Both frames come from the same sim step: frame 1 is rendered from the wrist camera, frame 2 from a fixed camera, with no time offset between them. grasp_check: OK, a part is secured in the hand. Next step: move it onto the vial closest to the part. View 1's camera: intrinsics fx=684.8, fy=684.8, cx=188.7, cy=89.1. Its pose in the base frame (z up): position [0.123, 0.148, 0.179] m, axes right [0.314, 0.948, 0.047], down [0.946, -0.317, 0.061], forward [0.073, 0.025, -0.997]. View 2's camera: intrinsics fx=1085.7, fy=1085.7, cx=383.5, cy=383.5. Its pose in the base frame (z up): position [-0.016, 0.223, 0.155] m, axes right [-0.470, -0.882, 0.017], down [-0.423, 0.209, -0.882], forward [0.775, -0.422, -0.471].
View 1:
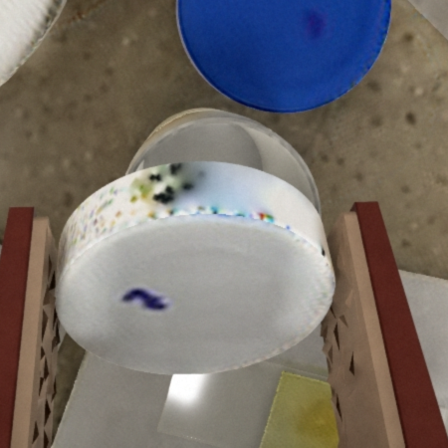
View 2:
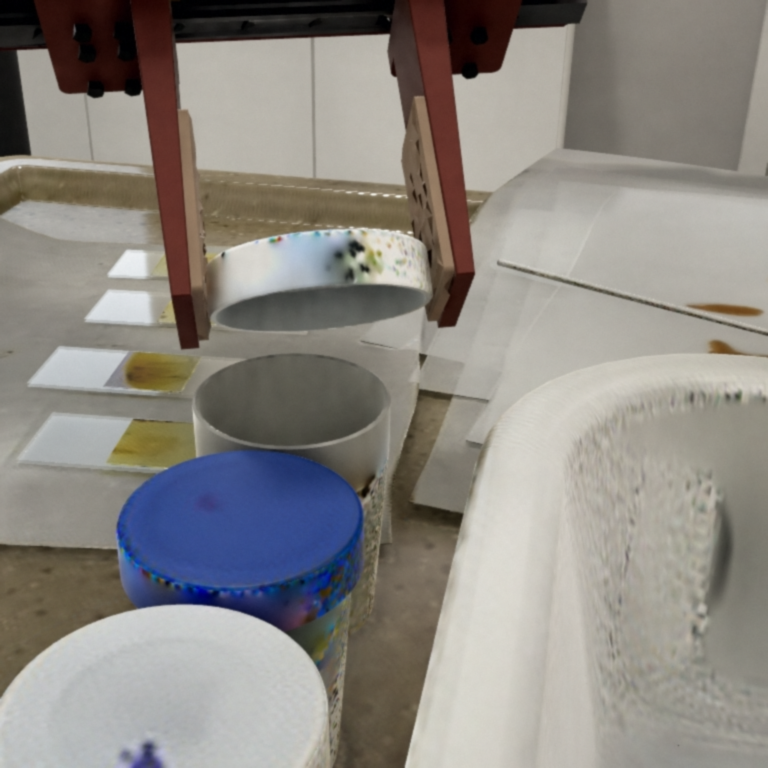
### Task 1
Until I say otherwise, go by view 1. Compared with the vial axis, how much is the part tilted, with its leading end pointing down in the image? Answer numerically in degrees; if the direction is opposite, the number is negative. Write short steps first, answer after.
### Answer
Leading end at (192, 252)
10 mm back along its center line: (196, 306)
If it were straight, that would be at (195, 272)
The difference has a component of 38.6 px down in the image
At about 6.57 px/mm, that's 38.6 / 6.57 = 5.9 mm
Its rear end leans asin(5.9 / 10) = 36° that way, so its leading end points up in the image
So: -36

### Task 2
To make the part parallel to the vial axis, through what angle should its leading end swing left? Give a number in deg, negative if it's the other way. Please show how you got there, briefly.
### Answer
Leading end at (192, 252)
10 mm back along its center line: (196, 306)
If it were straight, that would be at (195, 272)
The difference has a component of 1.3 px right
At about 6.7 px/mm, that's 1.3 / 6.7 = 0.2 mm
Its rear end leans asin(0.2 / 10) = 1° that way, so its leading end points left
So: -1

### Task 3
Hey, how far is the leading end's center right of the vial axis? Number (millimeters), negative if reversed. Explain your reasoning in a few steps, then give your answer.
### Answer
Leading end at (192, 252), vial at (219, 220)
Gap along the axis ≈ 17.9 mm
Pushed straight on, it lands at (187, 224)
Its miss has a component of 32.4 px left
Scale that way ≈ 5.3 px/mm
Offset = 32.4 / 5.3 = 6.1 mm
So: -6.1

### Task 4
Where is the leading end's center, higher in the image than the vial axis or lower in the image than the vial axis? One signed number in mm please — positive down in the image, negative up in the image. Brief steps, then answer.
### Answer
Leading end at (192, 252), vial at (219, 220)
Gap along the axis ≈ 17.9 mm
Pushed straight on, it lands at (187, 224)
Its miss has a component of 3.8 px down in the image
Scale that way ≈ 5.24 px/mm
Offset = 3.8 / 5.24 = 0.7 mm
So: 0.7
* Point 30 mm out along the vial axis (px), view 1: (238, 272)
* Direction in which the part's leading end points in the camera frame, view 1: [-0.06, -0.64, 0.77]
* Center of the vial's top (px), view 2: (292, 396)
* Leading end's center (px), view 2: (321, 310)
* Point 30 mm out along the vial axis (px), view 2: (288, 253)
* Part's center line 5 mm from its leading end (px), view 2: (318, 284)
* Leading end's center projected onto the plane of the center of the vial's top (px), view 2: (322, 392)
